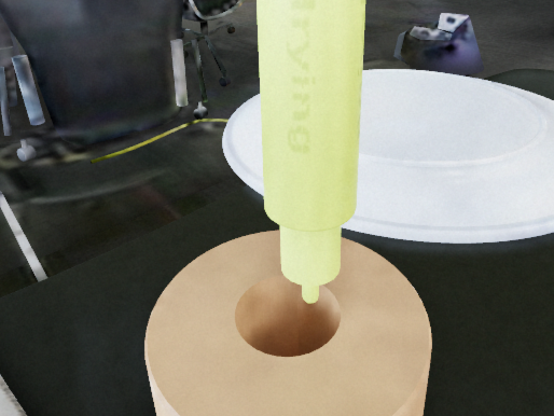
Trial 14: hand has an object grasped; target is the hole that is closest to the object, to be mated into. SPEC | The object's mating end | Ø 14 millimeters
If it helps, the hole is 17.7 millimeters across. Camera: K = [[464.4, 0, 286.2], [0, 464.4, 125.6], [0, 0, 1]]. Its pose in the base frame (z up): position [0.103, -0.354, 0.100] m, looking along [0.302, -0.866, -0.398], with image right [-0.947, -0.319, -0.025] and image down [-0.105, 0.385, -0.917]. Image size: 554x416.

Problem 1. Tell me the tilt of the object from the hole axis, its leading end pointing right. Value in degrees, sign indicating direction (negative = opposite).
0
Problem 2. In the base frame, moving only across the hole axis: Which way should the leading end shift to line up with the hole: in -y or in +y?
+y
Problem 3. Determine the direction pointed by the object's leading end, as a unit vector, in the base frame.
[-0.01, 0.03, -1.00]
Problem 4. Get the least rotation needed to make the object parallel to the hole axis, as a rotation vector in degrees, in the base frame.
[-2, 0, 0]
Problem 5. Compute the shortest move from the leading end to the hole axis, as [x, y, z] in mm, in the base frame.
[3.5, 1.8, 0.0]
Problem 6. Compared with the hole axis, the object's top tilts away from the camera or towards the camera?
away
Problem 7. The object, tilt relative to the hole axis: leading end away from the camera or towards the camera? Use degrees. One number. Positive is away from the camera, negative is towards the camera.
-2
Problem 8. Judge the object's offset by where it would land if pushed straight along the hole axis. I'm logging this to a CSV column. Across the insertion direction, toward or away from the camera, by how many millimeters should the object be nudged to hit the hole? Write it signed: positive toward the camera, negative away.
1
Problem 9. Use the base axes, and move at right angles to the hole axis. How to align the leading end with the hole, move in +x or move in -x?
+x
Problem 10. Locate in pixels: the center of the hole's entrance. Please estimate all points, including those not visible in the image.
(287, 311)
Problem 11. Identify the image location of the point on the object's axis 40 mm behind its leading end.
(309, 66)
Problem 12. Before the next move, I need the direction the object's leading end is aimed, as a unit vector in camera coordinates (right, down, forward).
[0.02, 0.93, 0.37]
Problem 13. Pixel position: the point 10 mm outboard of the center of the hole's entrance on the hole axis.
(286, 263)
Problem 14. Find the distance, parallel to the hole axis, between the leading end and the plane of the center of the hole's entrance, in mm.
2 mm
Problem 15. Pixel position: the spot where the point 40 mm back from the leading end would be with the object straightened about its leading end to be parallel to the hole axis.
(309, 69)
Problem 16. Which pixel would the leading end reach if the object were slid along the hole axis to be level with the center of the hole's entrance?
(310, 308)
